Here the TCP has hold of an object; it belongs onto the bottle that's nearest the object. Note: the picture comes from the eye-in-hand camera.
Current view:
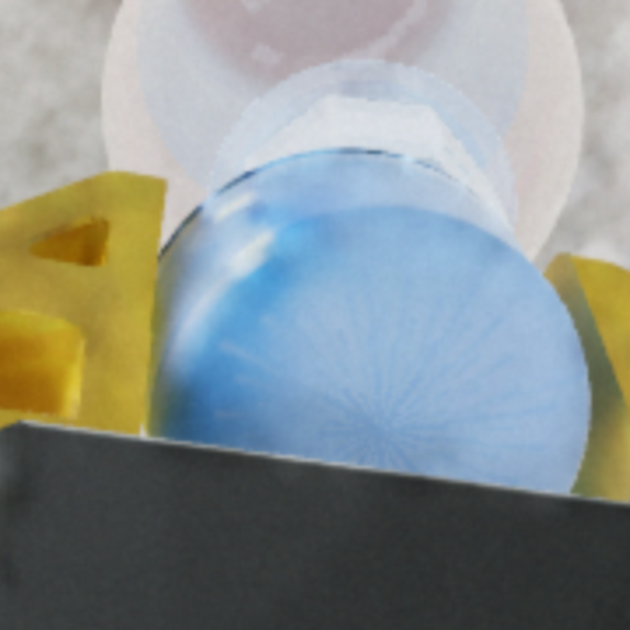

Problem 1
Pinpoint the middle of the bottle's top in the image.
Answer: (371, 270)
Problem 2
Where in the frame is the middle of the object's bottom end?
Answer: (338, 345)
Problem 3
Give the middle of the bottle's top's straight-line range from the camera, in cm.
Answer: 15.8 cm
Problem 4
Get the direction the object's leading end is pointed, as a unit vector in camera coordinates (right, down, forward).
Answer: [-0.22, -0.25, 0.94]
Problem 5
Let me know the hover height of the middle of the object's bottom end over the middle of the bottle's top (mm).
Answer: 24 mm
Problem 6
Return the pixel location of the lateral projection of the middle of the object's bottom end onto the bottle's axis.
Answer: (387, 363)
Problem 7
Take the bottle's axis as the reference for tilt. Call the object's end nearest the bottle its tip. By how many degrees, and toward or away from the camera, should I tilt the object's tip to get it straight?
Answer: 2 degrees, toward the camera.
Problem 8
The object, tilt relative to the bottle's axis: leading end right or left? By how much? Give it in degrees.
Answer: Left, 7 degrees
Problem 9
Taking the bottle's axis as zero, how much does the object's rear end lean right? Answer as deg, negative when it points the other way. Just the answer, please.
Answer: +7
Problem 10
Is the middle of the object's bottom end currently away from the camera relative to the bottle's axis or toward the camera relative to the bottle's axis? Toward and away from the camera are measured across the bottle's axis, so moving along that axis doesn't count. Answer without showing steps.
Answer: Toward
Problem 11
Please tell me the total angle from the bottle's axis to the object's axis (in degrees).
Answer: 7 degrees
